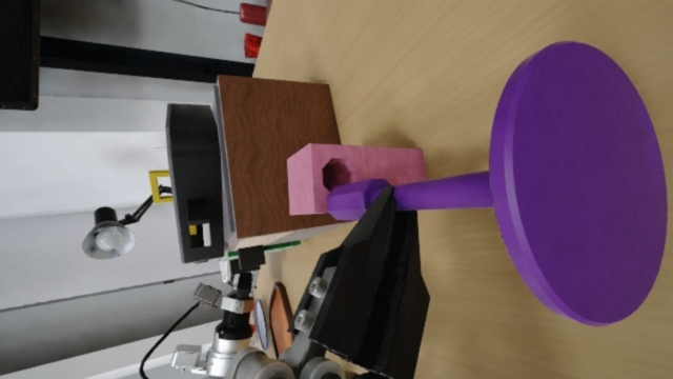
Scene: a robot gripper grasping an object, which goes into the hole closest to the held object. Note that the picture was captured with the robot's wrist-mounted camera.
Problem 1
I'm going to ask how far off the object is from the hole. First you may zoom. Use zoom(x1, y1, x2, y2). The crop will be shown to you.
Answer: zoom(290, 120, 470, 300)
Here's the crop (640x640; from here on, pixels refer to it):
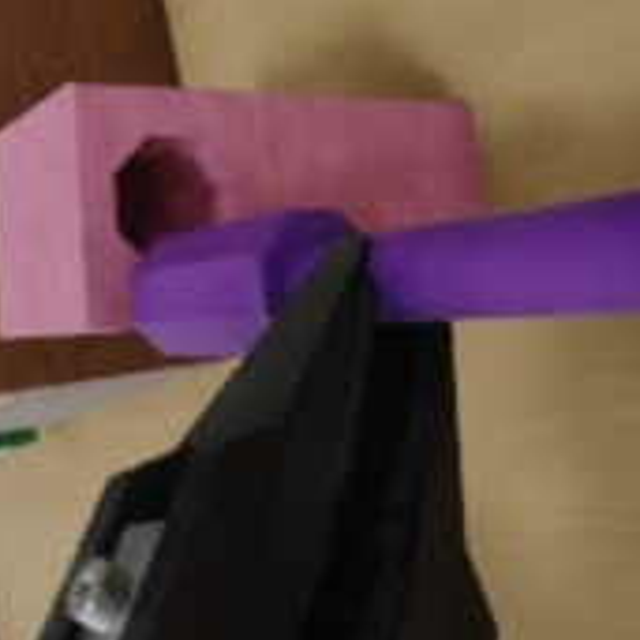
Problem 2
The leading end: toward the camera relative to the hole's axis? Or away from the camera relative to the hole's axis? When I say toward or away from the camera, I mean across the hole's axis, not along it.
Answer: toward
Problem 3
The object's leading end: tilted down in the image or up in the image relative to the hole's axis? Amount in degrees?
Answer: up, 1.0°
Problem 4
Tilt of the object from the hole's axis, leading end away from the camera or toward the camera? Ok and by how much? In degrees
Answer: away, 1.9°
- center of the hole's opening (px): (177, 202)
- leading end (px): (181, 295)
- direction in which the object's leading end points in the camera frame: [-0.41, 0.08, 0.91]
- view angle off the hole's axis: 28.0°
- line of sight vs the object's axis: 25.2°
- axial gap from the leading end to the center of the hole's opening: 2.7 mm
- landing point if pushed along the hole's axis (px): (173, 296)
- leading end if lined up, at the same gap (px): (185, 200)
